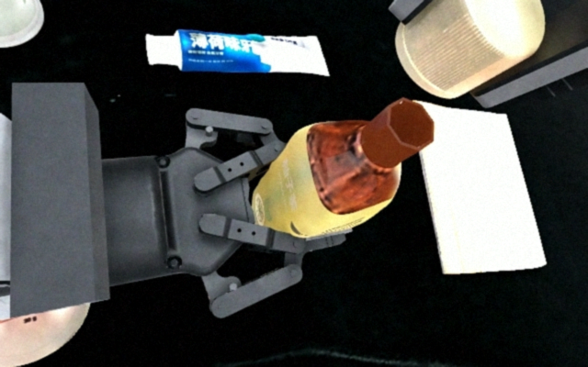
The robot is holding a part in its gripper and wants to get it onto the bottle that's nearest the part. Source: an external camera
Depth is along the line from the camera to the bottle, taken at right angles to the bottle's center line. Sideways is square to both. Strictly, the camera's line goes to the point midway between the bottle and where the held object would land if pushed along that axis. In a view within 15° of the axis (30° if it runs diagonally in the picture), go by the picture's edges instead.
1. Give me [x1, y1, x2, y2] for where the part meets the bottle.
[250, 0, 530, 280]
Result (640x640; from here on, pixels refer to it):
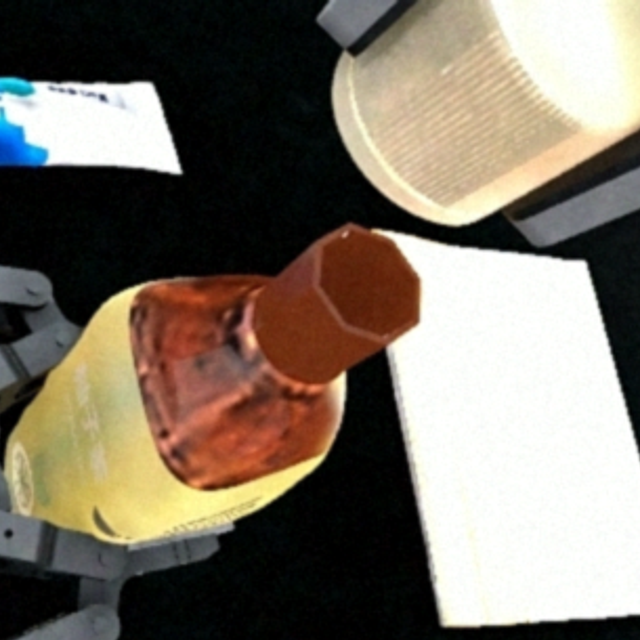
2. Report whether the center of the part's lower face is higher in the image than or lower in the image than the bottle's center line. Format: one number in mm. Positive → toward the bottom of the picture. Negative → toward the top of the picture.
-14.6
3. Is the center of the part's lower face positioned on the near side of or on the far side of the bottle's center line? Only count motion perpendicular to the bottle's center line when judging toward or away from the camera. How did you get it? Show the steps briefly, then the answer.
Leading end at (418, 125), bottle at (369, 282)
Gap along the axis ≈ 31.1 mm
Pushed straight on, it lands at (298, 236)
Its miss has a component of 25.0 px to the near side
Scale that way ≈ 4.1 px/mm
Offset = 25.0 / 4.1 = 6.1 mm
Answer: Near side
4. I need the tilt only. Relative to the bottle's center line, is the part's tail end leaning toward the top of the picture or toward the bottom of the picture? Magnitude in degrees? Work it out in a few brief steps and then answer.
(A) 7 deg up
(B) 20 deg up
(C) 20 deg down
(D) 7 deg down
Leading end at (418, 125)
20 mm back along its center line: (545, 37)
If it were straight, that would be at (537, 16)
The difference has a component of 22.4 px toward the bottom of the picture
At about 8.46 px/mm, that's 22.4 / 8.46 = 2.6 mm
Its tail end leans asin(2.6 / 20) = 7° that way, so its leading end points toward the top of the picture
Answer: D
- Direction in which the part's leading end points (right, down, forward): [-0.35, 0.15, 0.92]
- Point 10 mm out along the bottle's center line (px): (406, 256)
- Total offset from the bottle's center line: 15.8 mm
